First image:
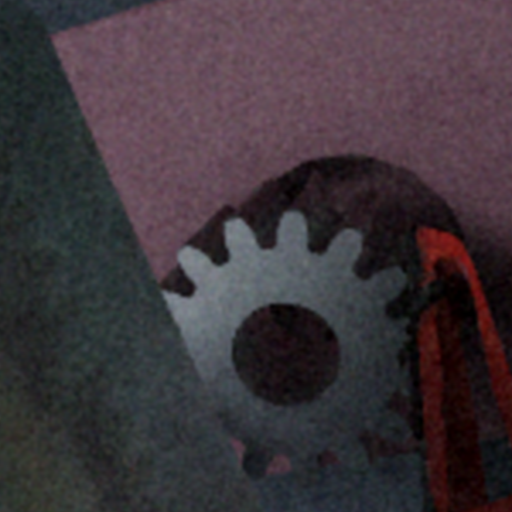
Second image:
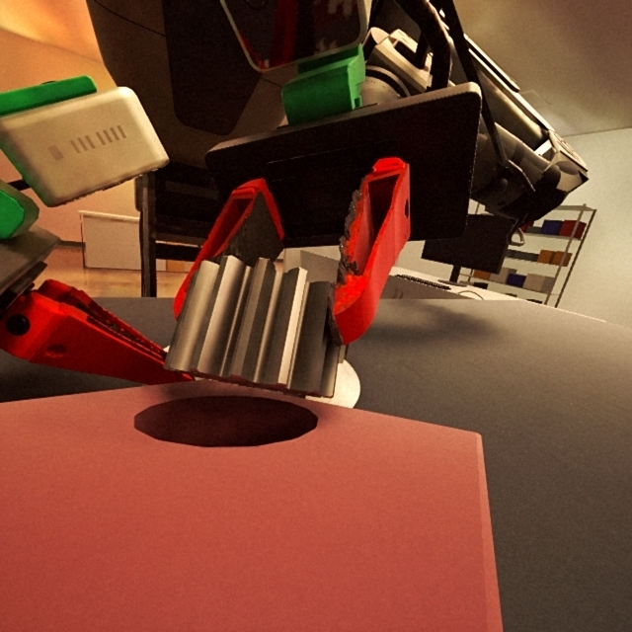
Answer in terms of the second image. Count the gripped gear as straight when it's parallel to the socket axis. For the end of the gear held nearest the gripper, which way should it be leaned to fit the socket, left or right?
left
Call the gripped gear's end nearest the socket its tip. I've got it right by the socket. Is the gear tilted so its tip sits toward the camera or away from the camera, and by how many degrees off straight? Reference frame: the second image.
Tip toward the camera, 12°
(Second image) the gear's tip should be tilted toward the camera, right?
no
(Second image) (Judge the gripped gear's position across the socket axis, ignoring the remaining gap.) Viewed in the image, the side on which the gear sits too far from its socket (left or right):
Right
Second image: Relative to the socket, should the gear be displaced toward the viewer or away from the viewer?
Away from the viewer
